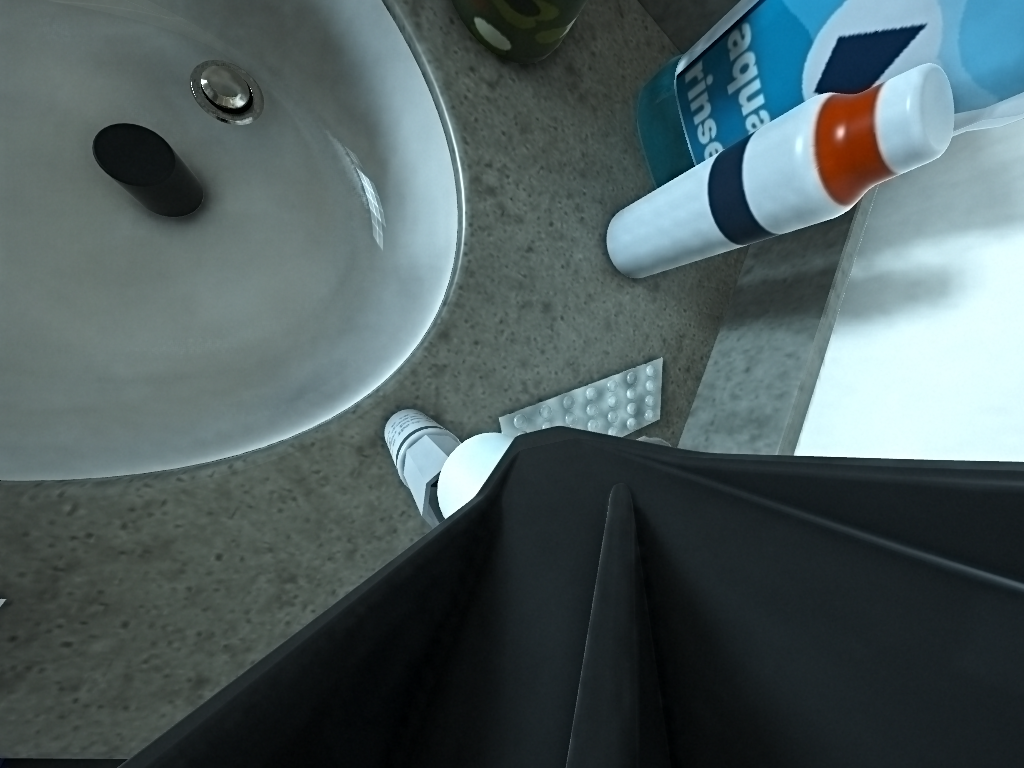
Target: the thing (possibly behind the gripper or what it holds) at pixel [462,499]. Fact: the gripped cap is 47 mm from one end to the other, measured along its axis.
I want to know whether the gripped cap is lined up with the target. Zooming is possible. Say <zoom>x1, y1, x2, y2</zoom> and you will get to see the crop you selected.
<zoom>400, 360, 590, 550</zoom>
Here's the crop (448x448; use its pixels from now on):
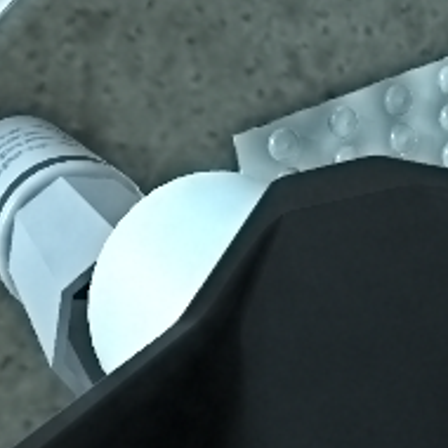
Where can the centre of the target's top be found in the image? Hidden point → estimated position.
(147, 328)
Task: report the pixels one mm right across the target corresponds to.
7.7
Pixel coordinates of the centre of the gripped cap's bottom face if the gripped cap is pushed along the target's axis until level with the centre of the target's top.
(188, 275)
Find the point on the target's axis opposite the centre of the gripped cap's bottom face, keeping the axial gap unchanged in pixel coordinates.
(156, 339)
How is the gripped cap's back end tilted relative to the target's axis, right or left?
Right
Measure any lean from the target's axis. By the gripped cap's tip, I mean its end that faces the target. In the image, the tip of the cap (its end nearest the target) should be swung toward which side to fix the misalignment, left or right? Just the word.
right
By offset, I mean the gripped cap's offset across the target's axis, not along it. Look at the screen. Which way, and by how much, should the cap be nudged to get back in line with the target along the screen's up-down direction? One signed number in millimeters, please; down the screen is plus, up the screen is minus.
+6.1 mm
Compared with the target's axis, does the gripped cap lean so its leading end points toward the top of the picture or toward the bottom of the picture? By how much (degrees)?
Up, 3°
